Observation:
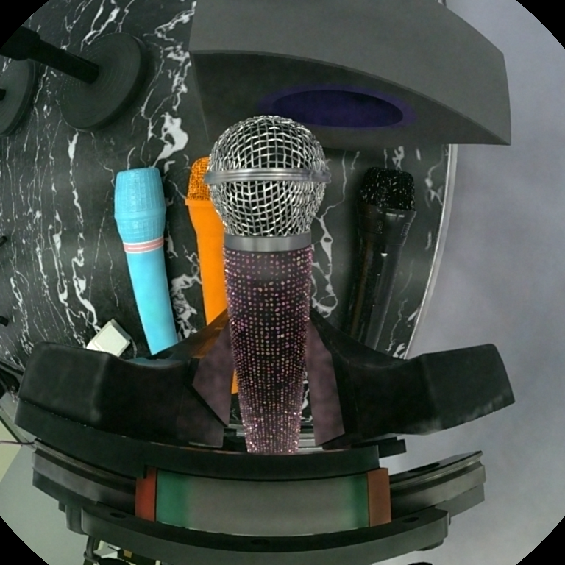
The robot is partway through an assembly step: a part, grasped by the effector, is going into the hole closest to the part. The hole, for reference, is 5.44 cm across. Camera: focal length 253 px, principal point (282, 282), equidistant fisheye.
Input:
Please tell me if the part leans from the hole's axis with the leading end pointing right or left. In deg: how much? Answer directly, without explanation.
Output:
left, 1°
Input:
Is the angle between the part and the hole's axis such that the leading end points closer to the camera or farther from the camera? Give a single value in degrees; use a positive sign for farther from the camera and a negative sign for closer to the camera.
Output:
+1
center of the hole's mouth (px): (336, 112)
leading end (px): (267, 117)
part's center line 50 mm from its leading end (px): (267, 233)
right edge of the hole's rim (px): (398, 122)
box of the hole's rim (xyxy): [270, 90, 403, 127]
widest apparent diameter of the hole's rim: 133 px
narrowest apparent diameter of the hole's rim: 36 px
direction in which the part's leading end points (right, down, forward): [0.01, -0.93, -0.37]
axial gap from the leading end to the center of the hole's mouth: 3.9 mm
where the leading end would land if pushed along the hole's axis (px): (267, 109)
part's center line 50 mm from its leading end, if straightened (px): (264, 233)
